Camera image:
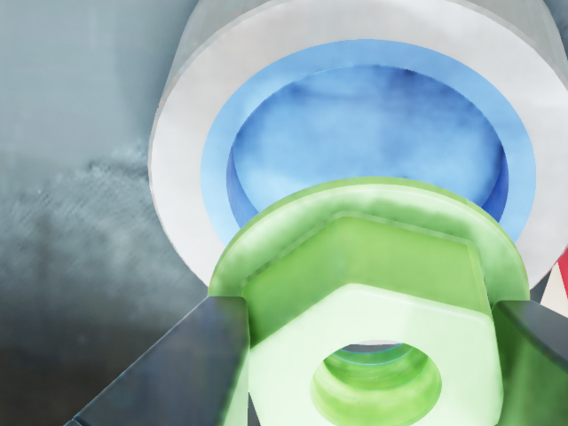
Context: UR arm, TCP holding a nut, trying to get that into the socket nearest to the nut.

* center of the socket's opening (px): (365, 188)
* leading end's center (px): (366, 304)
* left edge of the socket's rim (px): (226, 185)
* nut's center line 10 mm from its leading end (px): (373, 370)
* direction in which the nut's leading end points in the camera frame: [0.00, -0.56, 0.83]
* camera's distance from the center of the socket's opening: 13.3 cm
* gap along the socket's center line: 24 mm
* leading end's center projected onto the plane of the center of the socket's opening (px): (368, 177)

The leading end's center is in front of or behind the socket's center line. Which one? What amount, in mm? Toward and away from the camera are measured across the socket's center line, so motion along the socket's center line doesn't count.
in front, 2 mm

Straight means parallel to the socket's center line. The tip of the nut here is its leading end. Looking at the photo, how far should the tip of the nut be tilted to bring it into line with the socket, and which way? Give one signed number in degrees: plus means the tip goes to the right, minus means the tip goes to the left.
4.8°

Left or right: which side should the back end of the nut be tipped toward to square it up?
Left
